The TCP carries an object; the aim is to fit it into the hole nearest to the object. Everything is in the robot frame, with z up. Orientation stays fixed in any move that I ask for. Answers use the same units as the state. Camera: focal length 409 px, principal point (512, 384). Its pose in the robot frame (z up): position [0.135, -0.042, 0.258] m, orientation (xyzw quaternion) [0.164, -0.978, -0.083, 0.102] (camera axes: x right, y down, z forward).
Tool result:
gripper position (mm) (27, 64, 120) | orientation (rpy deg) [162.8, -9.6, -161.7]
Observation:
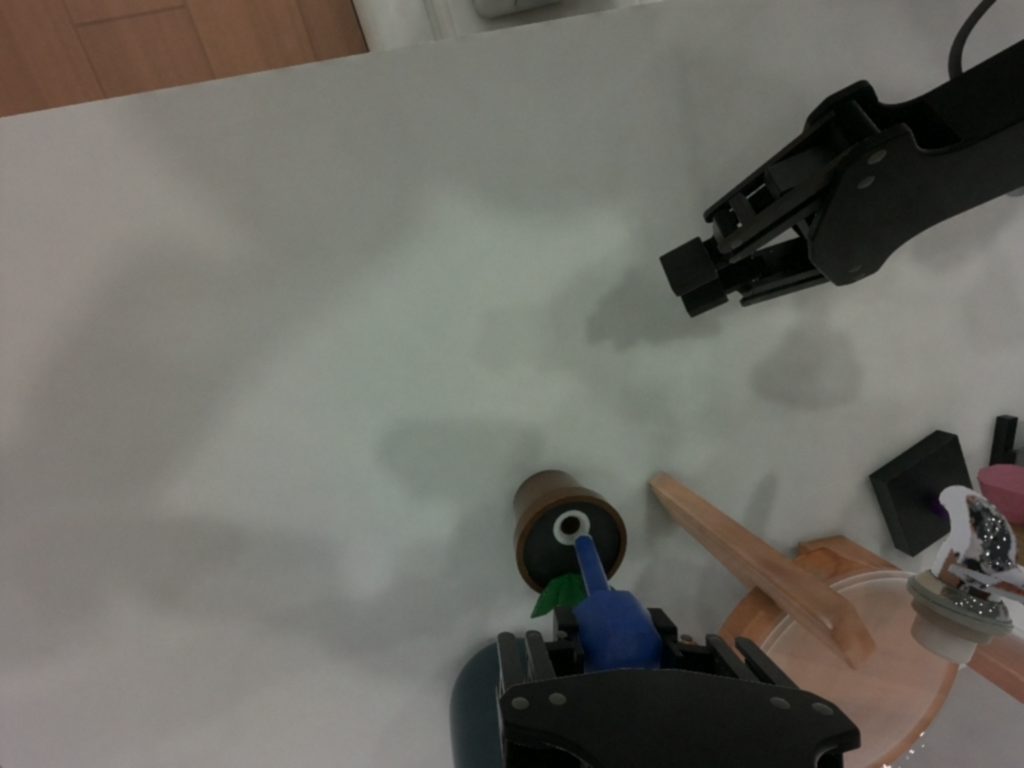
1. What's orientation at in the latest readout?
[162.8, -9.6, -161.7]
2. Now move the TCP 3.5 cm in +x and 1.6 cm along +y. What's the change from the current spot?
(35, 16, 0)
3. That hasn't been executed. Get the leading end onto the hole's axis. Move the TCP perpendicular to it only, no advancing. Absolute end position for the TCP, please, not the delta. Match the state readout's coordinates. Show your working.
Now at (27, 64, 120)
Move by (6, -2, 0)
x: 27 + 6 = 33
y: 64 - 2 = 62
z: 120 + 0 = 120
Final answer: (33, 62, 120)
